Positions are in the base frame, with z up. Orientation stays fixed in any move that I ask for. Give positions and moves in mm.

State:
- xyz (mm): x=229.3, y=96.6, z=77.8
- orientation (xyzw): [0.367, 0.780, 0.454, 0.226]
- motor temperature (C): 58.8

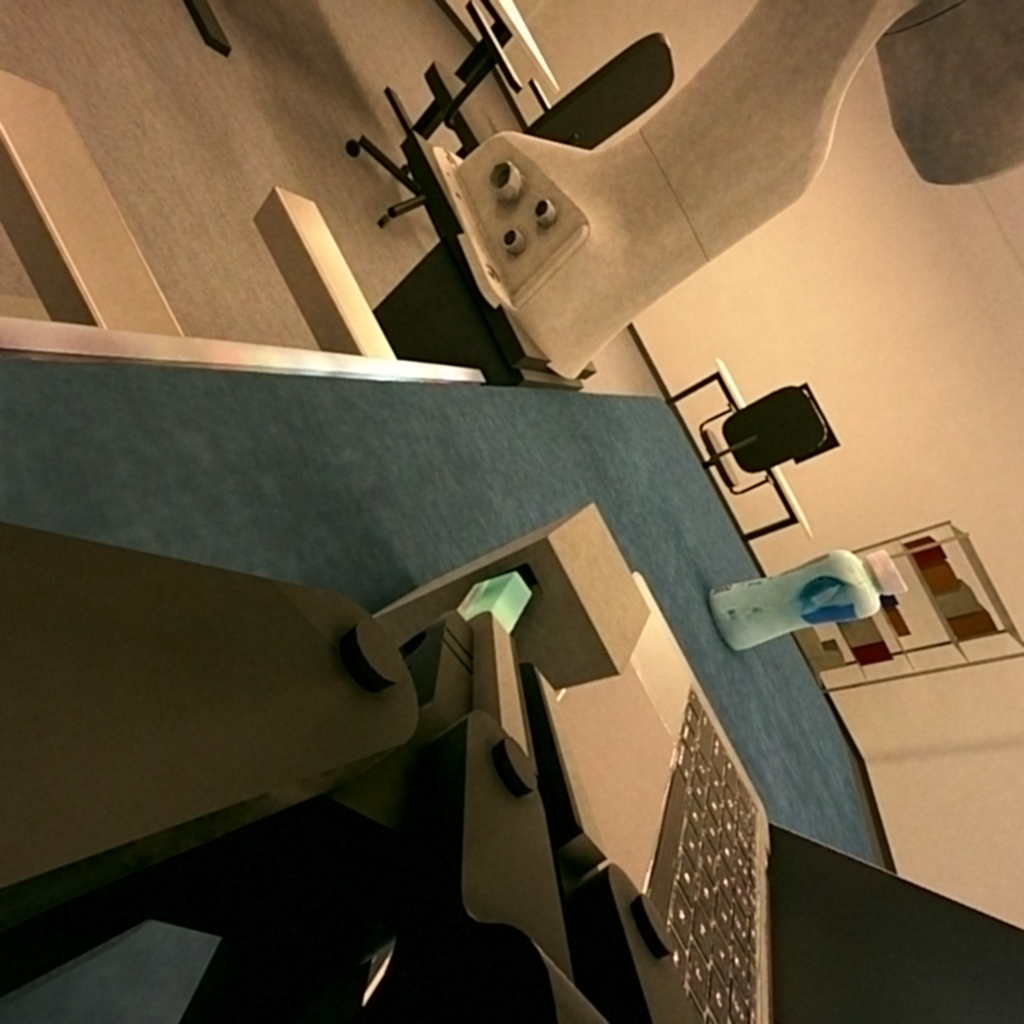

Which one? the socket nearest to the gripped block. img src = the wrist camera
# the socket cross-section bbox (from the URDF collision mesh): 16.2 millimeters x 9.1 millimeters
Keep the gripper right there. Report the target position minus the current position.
x=0.0, y=0.0, z=0.0
